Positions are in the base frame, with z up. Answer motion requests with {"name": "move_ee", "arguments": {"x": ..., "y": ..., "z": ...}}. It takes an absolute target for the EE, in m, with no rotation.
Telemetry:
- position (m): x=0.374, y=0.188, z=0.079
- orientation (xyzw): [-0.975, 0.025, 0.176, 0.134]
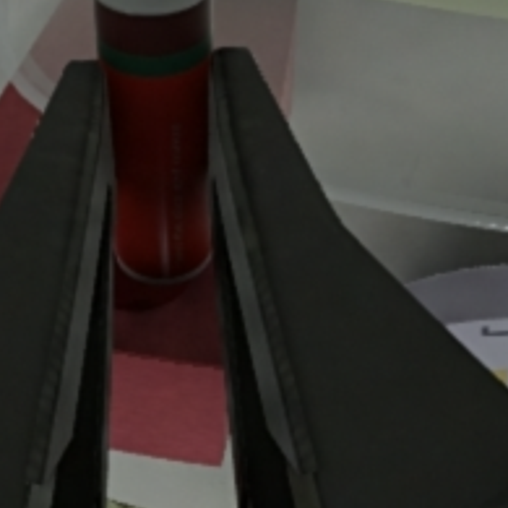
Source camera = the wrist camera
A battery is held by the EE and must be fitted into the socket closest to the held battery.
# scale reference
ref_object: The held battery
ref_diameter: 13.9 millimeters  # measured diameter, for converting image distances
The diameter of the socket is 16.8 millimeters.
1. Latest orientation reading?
[-0.975, 0.025, 0.176, 0.134]
